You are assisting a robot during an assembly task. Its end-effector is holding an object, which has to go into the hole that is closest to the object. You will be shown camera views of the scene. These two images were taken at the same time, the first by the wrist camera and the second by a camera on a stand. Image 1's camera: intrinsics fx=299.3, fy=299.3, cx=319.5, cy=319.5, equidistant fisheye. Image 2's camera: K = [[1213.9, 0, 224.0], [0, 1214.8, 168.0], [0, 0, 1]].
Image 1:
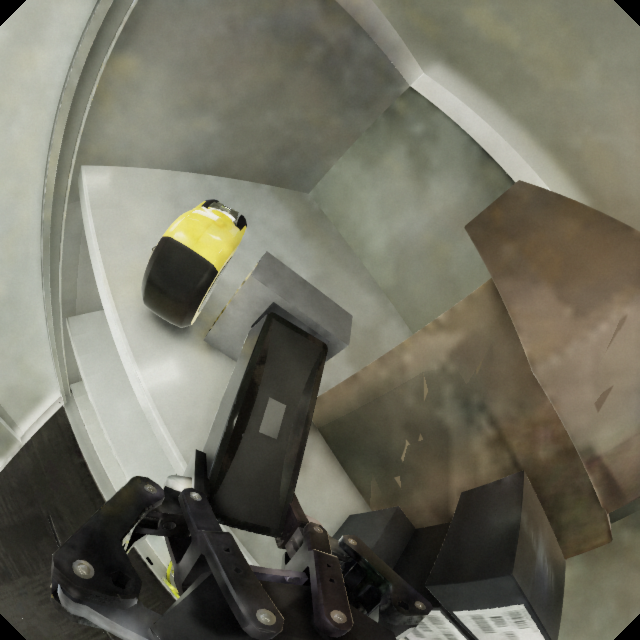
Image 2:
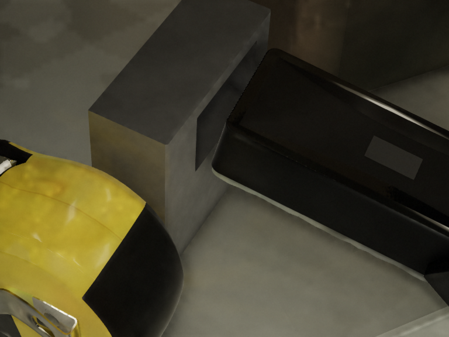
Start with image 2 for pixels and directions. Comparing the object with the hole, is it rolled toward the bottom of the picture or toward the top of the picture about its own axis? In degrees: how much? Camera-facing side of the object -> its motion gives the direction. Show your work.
Across its leading end, its midline runs from (214, 148) to (260, 70)
Matched to the hole, that would run from (214, 148) to (260, 70)
So it's rolled about 0°
So: 0°

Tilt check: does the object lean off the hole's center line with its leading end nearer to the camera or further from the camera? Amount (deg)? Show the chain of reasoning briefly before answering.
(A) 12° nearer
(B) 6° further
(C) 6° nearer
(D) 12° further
If it were straight, the object would be seen about 73° from end-on
It's seen about 85° from end-on
Its tail end leans 85 - 73 = 12° further from the camera, so its leading end points nearer to the camera
So: A

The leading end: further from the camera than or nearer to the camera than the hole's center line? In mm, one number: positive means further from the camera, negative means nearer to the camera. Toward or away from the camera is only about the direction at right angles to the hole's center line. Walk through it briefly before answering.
Image 2: leading end at (238, 108), hole at (226, 105)
Image 1: leading end at (288, 336), hole at (289, 334)
Let g be the gap along the axis, d the offset away from image 2's camera, and s the offset downward in image 2
s ≈ -1.1 mm
In image 2 it looks 4.6 mm out along the axis: 0.96 g + 0.3 d = 4.6
In image 1 it looks 1.5 mm out along the axis: 0.7 g + 0.67 d + 0.23 s = 1.5
Solving: g = 5.9 mm, d = -3.5 mm
So: -3.5

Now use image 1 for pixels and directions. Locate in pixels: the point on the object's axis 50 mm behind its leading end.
(266, 404)

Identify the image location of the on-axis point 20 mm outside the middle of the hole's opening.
(282, 354)

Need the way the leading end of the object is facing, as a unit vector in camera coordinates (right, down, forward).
[0.20, -0.76, 0.61]

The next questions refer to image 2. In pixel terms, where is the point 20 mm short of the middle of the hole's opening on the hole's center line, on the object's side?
(271, 125)

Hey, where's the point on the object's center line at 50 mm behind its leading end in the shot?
(355, 165)

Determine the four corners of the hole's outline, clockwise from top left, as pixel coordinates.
(257, 39), (252, 94), (194, 172), (196, 118)

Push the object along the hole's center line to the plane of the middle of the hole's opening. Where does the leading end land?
(224, 102)

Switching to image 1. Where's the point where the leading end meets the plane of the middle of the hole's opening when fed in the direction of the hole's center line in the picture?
(290, 330)
